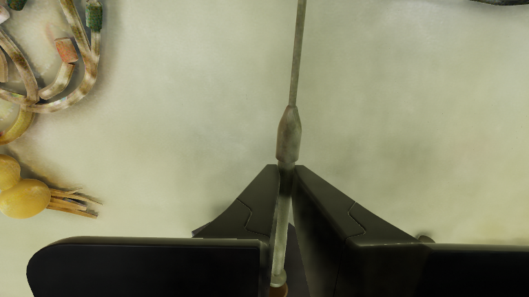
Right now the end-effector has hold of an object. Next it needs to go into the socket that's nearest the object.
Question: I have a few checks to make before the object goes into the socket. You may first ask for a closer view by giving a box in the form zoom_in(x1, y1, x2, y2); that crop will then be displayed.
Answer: zoom_in(190, 177, 310, 297)
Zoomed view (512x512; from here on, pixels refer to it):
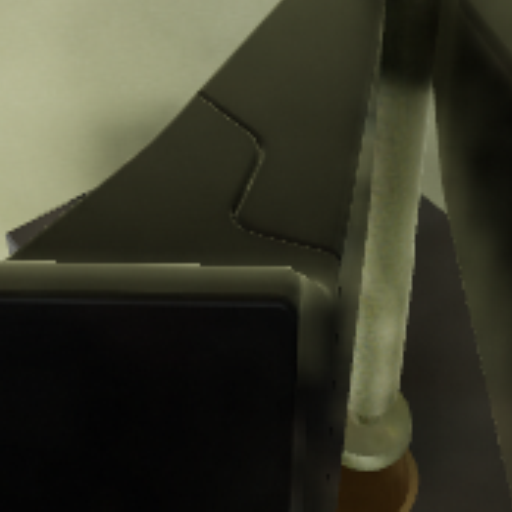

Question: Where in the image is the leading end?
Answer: x=363, y=436

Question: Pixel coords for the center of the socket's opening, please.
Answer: x=353, y=478

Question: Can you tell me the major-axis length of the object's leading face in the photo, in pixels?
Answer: 91

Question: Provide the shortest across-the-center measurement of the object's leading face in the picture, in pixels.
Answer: 81

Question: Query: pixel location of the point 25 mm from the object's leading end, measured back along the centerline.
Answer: x=377, y=285

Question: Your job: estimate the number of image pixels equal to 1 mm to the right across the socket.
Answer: 9.1

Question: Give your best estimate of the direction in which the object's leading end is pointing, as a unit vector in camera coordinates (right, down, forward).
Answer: [-0.04, 0.86, 0.51]

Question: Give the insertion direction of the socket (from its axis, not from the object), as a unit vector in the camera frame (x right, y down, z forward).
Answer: [0.04, 0.88, 0.47]

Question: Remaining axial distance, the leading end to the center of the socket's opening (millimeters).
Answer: 1.2 mm

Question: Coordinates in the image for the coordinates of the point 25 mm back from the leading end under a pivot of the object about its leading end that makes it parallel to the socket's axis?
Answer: x=357, y=277

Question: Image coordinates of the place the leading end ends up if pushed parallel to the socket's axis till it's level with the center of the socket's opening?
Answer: x=363, y=443

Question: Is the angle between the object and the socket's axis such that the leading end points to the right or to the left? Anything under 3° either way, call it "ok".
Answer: Left

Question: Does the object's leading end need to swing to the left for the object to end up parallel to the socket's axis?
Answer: No

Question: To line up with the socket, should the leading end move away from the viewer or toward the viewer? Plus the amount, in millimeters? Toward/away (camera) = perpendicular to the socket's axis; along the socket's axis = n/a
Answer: 4.3 mm toward

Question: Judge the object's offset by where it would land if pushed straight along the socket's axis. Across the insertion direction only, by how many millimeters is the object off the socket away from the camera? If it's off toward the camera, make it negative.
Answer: +4.3 mm

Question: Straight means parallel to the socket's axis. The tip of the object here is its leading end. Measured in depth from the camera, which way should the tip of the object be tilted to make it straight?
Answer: Toward the camera

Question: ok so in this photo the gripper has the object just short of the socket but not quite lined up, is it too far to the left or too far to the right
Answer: too far to the right

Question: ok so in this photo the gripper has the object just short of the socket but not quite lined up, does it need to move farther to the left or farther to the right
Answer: farther to the left
